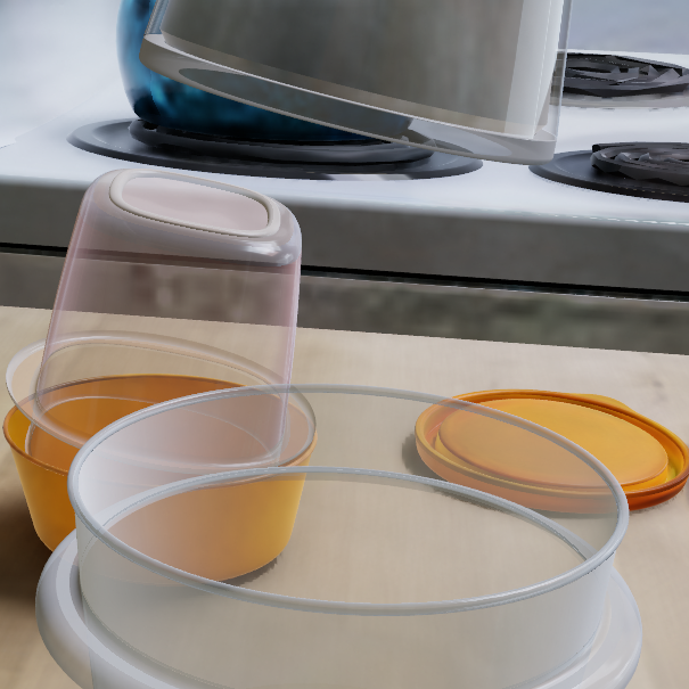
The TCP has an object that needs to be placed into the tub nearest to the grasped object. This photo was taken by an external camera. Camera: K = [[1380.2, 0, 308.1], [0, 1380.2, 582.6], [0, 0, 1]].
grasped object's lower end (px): (346, 111)
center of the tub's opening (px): (348, 477)
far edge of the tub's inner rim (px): (352, 386)
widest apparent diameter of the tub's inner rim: 542 px
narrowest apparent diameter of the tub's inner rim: 214 px
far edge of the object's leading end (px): (347, 95)
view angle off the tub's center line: 67°
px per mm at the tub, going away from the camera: 2.5
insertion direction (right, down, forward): [-0.05, 0.88, 0.46]
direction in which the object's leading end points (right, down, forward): [-0.22, 0.89, 0.39]
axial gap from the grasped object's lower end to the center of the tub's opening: 51.9 mm
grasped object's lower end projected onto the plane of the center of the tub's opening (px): (325, 439)
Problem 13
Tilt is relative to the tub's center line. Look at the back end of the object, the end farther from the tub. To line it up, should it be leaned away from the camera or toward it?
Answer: Toward it
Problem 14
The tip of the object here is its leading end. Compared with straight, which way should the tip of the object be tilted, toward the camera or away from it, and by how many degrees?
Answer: Away from the camera, 4°
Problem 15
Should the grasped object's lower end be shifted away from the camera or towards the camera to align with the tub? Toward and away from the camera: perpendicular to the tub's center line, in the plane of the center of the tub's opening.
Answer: towards
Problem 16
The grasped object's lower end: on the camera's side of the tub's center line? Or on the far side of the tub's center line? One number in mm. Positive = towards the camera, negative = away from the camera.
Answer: -15.1
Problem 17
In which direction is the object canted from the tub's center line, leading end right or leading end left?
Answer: left
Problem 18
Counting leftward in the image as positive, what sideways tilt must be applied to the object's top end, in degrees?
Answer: 10°
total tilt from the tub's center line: 11°
